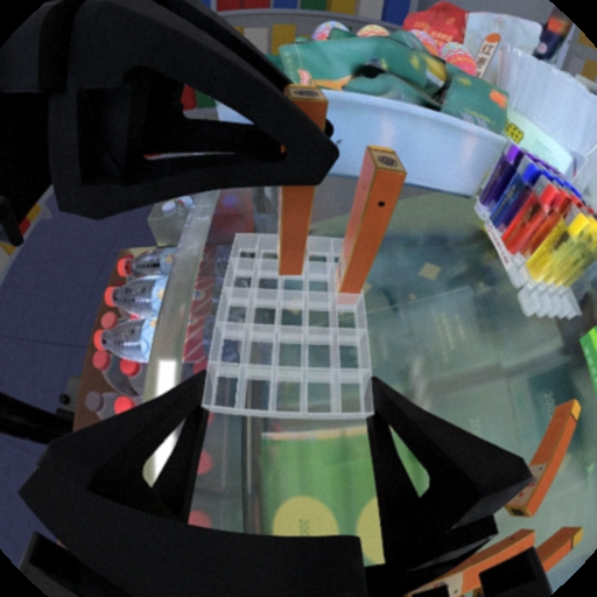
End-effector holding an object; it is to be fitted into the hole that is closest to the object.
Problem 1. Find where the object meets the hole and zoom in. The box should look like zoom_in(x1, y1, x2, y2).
zoom_in(210, 170, 380, 340)
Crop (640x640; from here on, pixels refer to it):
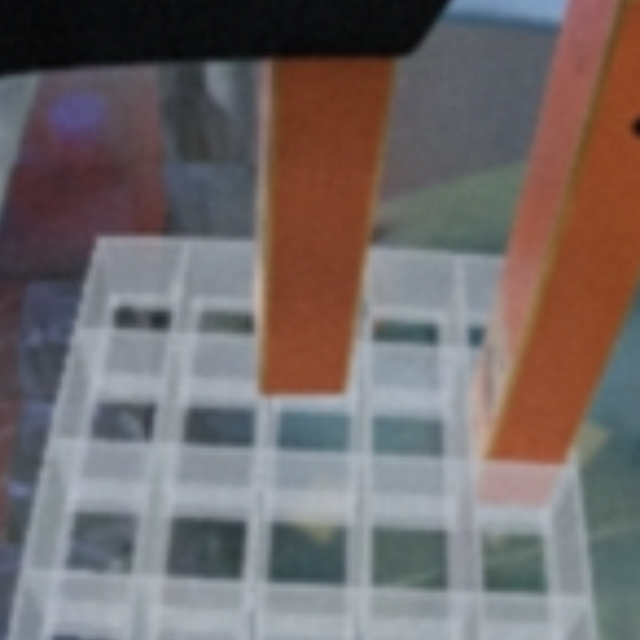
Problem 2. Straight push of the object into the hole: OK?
No. Turn the object 7° clockwise, as seen from its tail end. Shift the object 2.8 mm to the right and 2.5 mm toward the viewer. Then guide it straight in.
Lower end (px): (298, 344)
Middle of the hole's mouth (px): (316, 394)
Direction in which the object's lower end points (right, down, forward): [-0.08, 0.53, 0.84]
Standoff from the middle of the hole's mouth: 7.1 mm
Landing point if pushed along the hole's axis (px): (296, 378)
